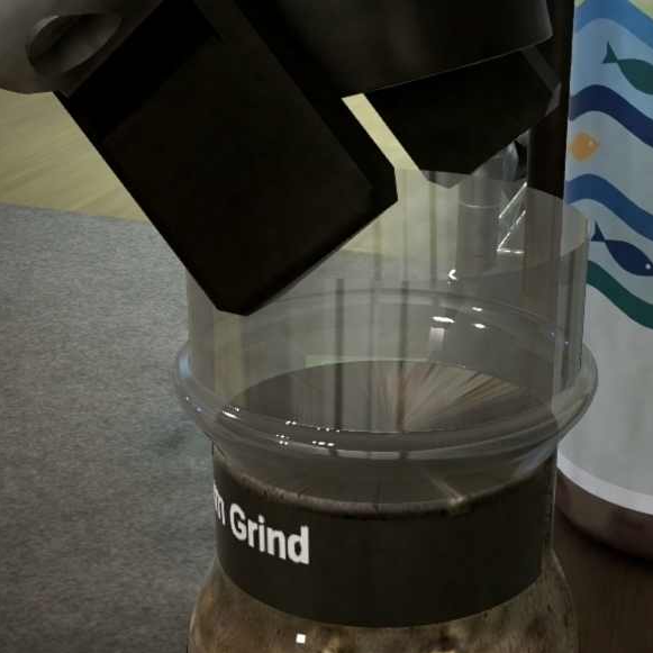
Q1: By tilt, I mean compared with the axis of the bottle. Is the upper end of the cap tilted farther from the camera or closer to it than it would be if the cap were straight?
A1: farther

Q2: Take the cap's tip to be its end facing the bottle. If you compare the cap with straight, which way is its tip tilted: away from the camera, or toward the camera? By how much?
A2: Toward the camera, 7 degrees

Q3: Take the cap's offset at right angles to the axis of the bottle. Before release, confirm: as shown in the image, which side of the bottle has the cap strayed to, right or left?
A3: Left

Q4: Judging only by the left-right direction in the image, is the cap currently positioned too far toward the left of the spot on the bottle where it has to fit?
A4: Yes

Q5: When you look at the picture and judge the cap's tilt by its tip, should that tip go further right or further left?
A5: The tip should go further left.

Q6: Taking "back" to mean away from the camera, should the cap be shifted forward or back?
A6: forward

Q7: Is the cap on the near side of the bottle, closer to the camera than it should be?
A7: No

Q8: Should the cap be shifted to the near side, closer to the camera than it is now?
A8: Yes
